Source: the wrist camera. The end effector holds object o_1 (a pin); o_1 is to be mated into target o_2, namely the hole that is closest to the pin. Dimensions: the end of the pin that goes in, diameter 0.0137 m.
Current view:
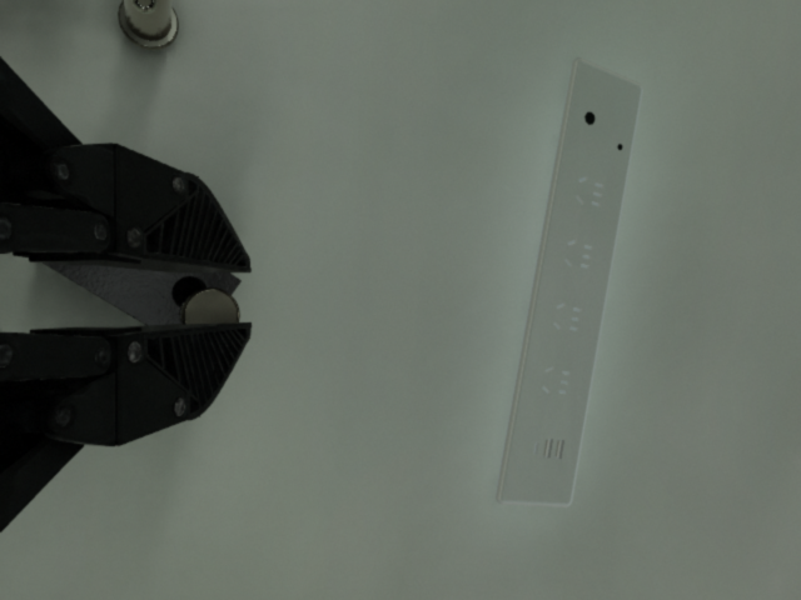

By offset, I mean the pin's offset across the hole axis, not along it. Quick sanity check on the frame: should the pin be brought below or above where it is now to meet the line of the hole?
Above

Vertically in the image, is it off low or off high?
Low

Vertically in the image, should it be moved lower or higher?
Higher

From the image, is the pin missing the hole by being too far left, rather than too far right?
No

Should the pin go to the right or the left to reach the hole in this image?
The left

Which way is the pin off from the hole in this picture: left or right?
right

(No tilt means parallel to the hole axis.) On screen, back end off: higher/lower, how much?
Higher, 3°

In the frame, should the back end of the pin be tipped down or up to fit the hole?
down

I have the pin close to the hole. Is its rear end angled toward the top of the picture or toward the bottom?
Top
